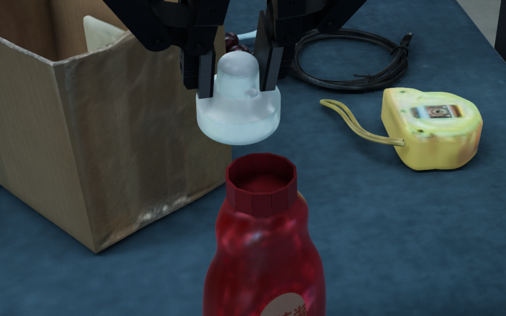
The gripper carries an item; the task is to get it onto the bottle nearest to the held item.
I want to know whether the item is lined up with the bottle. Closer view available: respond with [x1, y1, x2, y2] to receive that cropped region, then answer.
[100, 0, 360, 260]
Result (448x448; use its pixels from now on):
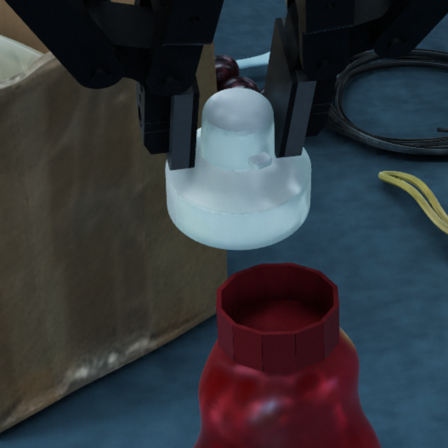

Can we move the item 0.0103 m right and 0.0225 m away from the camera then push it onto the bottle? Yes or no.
No. That move goes the wrong way. Tilt the item's tail end 8 degrees away from the camera, pivoting on its lower end. Shift the item 0.0103 m right and 0.0225 m toward the camera. Then guide it straight on.
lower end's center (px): [238, 203]
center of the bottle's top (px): [277, 297]
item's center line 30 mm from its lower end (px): [237, 121]
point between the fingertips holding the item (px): [230, 122]
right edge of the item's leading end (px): [310, 202]
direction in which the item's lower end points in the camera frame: [0.00, 0.73, 0.69]
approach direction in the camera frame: [0.02, 0.82, 0.58]
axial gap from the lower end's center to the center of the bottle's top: 0.0182 m
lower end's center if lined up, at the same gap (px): [276, 245]
